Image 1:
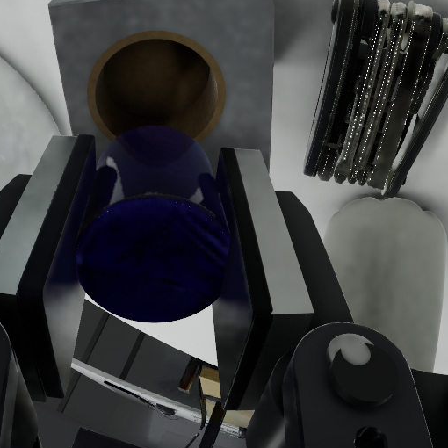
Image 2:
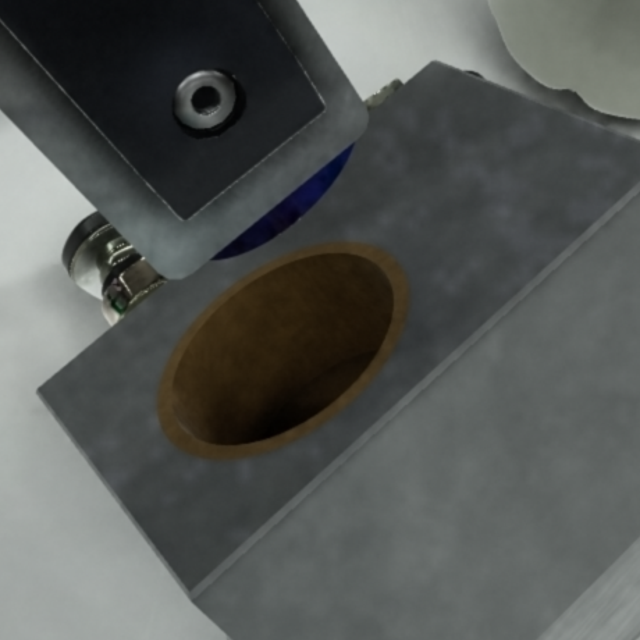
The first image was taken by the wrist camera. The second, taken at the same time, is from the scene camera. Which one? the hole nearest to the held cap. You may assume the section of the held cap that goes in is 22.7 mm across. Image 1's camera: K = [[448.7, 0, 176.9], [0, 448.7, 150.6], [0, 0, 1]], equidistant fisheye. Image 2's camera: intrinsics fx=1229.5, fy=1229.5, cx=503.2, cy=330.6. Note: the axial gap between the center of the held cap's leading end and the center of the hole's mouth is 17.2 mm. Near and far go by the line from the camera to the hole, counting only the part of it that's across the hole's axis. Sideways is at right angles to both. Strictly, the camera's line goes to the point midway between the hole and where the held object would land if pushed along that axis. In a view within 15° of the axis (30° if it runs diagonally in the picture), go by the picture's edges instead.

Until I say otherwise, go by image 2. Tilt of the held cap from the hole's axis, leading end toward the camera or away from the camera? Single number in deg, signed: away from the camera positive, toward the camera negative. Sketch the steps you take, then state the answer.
If it were straight, the held cap would be seen about 62° from end-on
It's seen about 62° from end-on
Its tail end leans 62 - 62 = 0°
Answer: 0
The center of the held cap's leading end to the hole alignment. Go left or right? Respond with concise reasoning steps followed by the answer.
Leading end at (266, 171), hole at (280, 343)
Gap along the axis ≈ 17.2 mm
Pushed straight in, it lands at (350, 292)
Its miss has a component of 86.5 px right
Scale that way ≈ 9.6 px/mm
Offset = 86.5 / 9.6 = 9.0 mm
Answer: Left
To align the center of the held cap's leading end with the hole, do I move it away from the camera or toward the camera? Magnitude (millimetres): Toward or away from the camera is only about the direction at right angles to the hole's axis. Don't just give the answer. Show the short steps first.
Image 2: leading end at (266, 171), hole at (280, 343)
Image 1: leading end at (153, 179), hole at (156, 97)
Let g be the gap along the axis, d the offset away from image 2's camera, and s the offset to the right in image 2
s ≈ 9.0 mm
In image 2 it looks 14.0 mm out along the axis: 0.82 g + 0.57 d - 0.02 s = 14.0
In image 1 it looks -0.4 mm across the axis (right is positive): 1.0 d - 0.06 s = -0.4
Solving: g = 17.2 mm, d = 0.1 mm
Answer: 0.1 mm toward
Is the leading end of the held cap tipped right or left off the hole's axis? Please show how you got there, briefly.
Leading end at (266, 171)
10 mm back along its center line: (197, 98)
If it were straight, that would be at (209, 89)
The difference has a component of 14.7 px left
At about 11.03 px/mm, that's 14.7 / 11.03 = 1.3 mm
Its tail end leans asin(1.3 / 10) = 7° that way, so its leading end points right
Answer: Right
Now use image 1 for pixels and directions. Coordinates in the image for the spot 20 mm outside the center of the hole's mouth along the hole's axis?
(156, 146)
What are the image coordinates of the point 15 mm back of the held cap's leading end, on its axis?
(154, 222)
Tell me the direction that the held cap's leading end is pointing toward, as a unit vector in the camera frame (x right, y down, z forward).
[-0.05, -0.41, 0.91]
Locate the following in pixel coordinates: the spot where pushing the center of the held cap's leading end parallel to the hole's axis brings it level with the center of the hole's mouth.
(154, 134)
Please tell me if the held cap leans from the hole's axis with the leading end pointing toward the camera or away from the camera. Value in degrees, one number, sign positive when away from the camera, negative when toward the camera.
8
